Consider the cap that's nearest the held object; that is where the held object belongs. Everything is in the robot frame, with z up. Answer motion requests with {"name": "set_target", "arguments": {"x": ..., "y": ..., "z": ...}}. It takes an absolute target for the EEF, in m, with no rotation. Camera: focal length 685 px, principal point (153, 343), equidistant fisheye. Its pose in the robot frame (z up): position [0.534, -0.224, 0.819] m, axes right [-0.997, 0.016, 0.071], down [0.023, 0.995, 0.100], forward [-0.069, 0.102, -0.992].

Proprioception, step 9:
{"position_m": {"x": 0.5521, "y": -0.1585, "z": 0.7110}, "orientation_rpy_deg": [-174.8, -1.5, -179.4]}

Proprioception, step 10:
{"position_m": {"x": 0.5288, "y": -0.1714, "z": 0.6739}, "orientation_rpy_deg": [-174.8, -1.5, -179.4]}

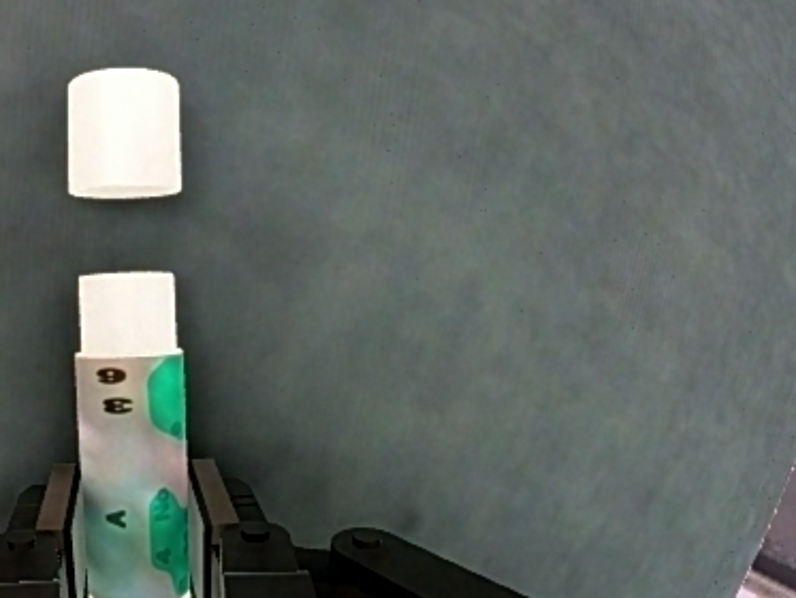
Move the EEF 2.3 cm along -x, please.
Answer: {"name": "set_target", "arguments": {"x": 0.5058, "y": -0.1714, "z": 0.6739}}
